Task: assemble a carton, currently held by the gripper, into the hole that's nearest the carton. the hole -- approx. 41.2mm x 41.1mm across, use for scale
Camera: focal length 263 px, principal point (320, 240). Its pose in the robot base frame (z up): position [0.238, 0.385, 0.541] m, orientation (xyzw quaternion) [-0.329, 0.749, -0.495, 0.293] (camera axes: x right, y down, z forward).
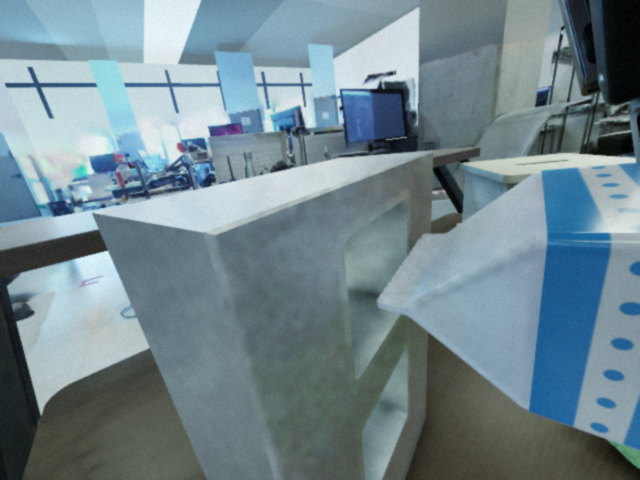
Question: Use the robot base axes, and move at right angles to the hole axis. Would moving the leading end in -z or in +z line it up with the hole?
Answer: -z

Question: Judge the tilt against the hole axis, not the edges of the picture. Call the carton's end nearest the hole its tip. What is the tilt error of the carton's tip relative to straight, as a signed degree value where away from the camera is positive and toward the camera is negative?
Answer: +3°

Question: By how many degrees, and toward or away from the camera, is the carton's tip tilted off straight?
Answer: 3 degrees, away from the camera.

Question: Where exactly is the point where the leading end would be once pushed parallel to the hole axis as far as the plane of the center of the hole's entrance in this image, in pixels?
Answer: (388, 262)

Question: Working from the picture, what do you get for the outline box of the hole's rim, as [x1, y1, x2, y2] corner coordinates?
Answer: [342, 197, 407, 383]

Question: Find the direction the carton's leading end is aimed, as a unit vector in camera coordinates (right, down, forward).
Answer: [-0.79, -0.05, 0.61]

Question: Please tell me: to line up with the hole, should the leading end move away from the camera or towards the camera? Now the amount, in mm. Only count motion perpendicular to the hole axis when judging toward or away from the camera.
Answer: 0.9 mm towards

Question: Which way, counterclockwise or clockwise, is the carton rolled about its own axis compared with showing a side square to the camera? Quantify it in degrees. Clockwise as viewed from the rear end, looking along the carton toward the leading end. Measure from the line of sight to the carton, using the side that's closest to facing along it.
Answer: 33° counterclockwise

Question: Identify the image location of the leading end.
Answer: (402, 264)

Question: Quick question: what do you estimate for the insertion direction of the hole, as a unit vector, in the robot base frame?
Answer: [0.96, 0.28, 0.00]

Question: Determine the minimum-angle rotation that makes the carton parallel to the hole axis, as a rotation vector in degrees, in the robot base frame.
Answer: [1, -4, 1]

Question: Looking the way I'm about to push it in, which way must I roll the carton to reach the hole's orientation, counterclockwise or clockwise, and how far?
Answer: Clockwise, 6°.

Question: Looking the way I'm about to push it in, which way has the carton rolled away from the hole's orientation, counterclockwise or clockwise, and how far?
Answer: Counterclockwise, 6°.
